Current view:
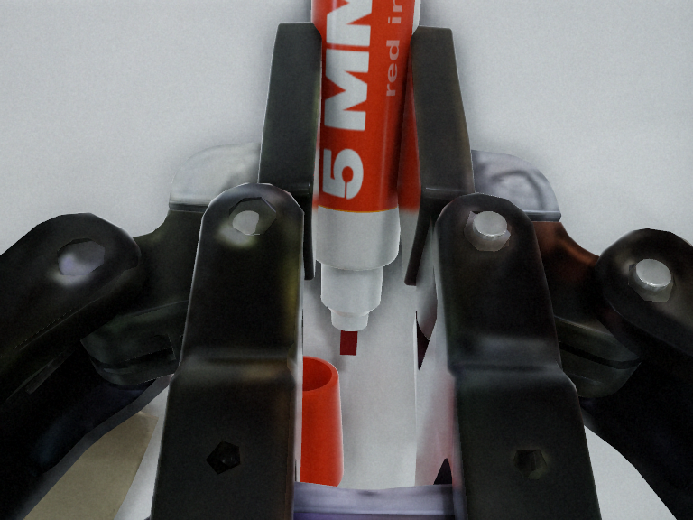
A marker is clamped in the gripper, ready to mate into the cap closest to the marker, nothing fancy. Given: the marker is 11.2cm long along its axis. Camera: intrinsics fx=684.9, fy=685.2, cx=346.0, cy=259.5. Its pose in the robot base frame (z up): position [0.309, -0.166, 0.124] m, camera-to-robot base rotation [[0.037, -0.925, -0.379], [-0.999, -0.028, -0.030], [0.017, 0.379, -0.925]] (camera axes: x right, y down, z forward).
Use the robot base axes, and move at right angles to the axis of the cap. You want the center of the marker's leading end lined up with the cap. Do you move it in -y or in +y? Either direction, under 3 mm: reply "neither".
+y
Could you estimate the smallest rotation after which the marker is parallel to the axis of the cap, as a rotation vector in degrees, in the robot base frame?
[0, 0, 0]
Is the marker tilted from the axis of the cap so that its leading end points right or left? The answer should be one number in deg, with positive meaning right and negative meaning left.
0
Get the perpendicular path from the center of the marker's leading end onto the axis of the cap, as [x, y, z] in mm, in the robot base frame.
[0.0, 9.1, 1.7]
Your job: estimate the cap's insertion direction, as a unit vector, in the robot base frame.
[-1.00, 0.00, 0.00]
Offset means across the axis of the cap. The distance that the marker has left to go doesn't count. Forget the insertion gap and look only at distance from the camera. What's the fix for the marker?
Move it toward the camera.
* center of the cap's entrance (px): (300, 374)
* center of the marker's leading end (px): (348, 351)
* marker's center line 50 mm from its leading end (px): (361, 87)
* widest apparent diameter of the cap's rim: 62 px
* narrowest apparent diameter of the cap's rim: 33 px
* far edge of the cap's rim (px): (302, 357)
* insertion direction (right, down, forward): [-0.04, 0.92, 0.38]
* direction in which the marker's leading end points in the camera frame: [-0.04, 0.92, 0.39]
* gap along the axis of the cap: 4.3 mm
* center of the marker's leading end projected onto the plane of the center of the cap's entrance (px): (347, 370)
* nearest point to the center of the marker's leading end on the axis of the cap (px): (300, 354)
